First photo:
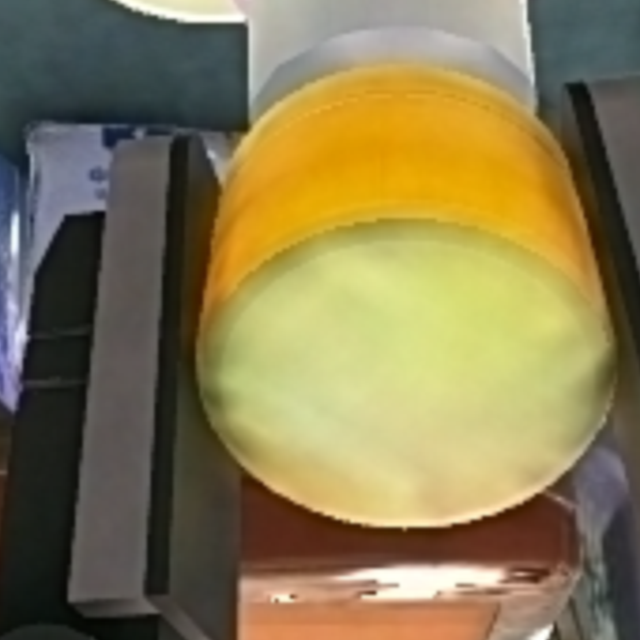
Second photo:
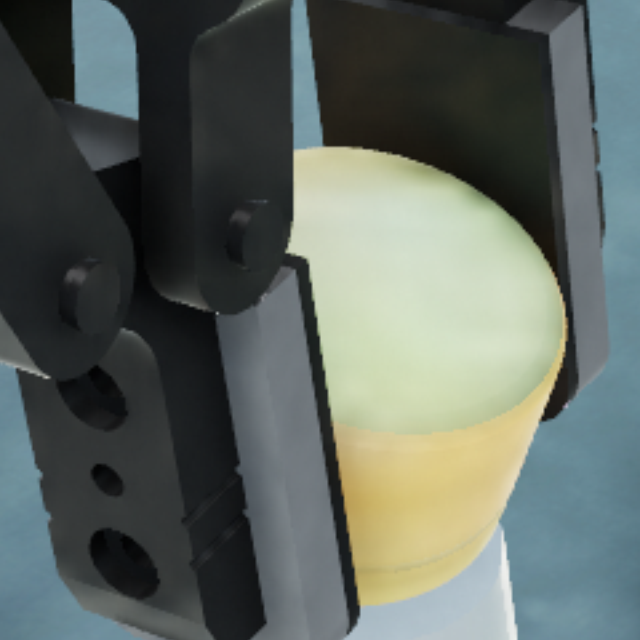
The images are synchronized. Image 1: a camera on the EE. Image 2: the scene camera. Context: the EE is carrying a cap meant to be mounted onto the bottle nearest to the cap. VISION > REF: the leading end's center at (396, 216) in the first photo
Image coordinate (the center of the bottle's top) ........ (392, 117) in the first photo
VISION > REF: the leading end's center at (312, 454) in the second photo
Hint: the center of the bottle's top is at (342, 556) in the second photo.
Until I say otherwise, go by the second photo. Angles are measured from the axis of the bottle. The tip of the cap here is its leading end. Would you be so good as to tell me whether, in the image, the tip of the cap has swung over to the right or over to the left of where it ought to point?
It has swung 17° over to the left.

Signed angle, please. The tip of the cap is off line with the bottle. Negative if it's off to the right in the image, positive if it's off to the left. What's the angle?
17°

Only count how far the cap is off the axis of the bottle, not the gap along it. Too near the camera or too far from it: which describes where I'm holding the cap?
Too far from it.

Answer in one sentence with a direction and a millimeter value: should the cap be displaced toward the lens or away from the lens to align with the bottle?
It should be displaced 2 mm toward the lens.

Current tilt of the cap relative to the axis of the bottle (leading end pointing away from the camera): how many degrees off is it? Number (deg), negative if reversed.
+16

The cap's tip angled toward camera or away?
away
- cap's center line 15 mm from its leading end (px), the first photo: (404, 333)
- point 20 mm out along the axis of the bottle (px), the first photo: (408, 317)
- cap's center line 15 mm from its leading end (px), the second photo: (354, 333)
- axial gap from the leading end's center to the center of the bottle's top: 9 mm
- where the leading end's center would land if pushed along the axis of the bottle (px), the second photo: (324, 546)
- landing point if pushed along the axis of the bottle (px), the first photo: (389, 130)

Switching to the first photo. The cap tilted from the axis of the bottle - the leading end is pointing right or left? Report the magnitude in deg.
0°
